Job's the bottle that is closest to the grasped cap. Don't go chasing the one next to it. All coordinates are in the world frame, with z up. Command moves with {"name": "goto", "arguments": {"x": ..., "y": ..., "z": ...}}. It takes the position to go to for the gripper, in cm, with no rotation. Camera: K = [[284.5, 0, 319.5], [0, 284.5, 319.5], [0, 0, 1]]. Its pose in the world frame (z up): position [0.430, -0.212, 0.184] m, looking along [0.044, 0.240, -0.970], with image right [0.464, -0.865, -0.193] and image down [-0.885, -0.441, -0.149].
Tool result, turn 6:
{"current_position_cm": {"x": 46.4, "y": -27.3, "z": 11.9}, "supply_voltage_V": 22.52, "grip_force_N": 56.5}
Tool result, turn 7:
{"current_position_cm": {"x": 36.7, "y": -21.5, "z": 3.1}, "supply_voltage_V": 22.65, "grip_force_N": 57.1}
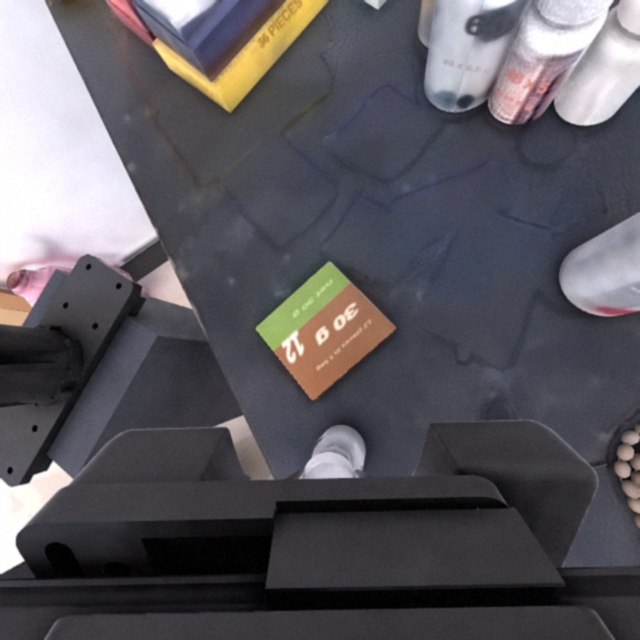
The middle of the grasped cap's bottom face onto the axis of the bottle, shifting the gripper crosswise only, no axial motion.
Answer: {"name": "goto", "arguments": {"x": 36.7, "y": -21.6, "z": 3.1}}
